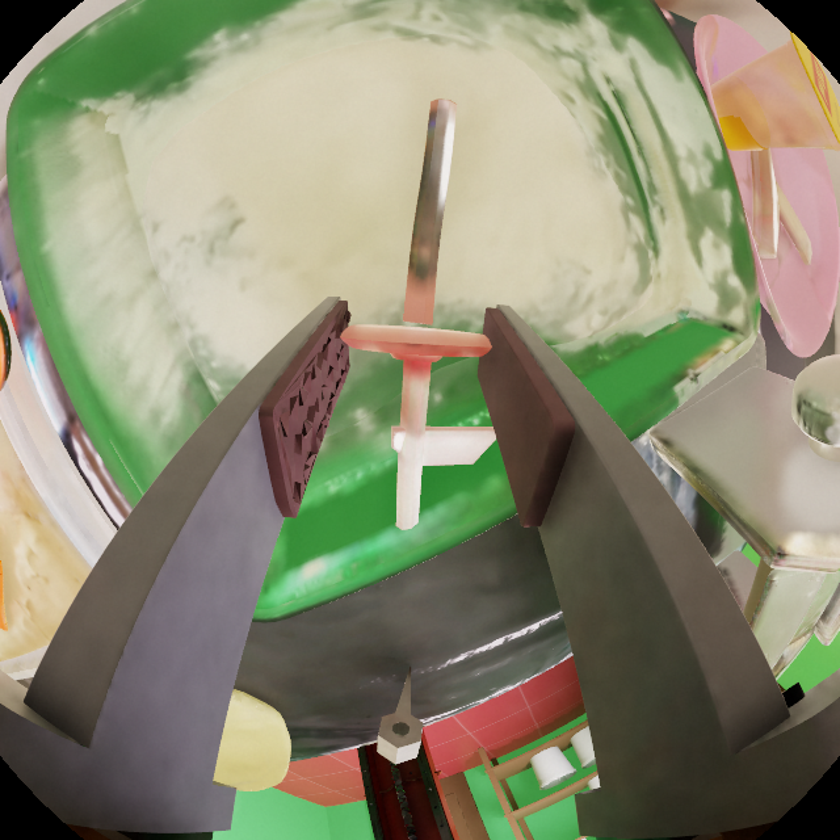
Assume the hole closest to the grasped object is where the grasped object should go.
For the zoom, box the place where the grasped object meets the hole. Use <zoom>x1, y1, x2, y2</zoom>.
<zoom>120, 360, 570, 810</zoom>
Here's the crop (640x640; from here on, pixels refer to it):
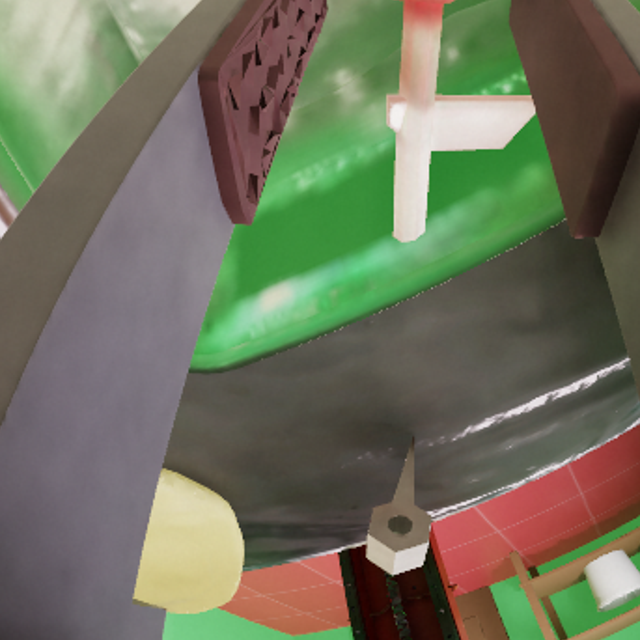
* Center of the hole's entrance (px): [400, 524]
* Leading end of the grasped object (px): [408, 235]
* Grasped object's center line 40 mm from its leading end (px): [422, 45]
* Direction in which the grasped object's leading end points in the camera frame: [-0.08, 0.96, 0.28]
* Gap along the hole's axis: 11.76 cm
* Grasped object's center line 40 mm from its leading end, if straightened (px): [426, 44]
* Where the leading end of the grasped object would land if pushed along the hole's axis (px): [383, 512]
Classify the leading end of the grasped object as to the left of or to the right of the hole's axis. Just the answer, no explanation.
Left
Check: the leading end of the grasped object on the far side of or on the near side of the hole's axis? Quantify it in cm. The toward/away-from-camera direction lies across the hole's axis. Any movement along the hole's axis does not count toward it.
Far side, 0.47 cm
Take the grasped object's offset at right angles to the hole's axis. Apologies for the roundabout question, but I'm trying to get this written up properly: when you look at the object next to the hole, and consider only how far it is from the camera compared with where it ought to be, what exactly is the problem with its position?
It's too far from the camera
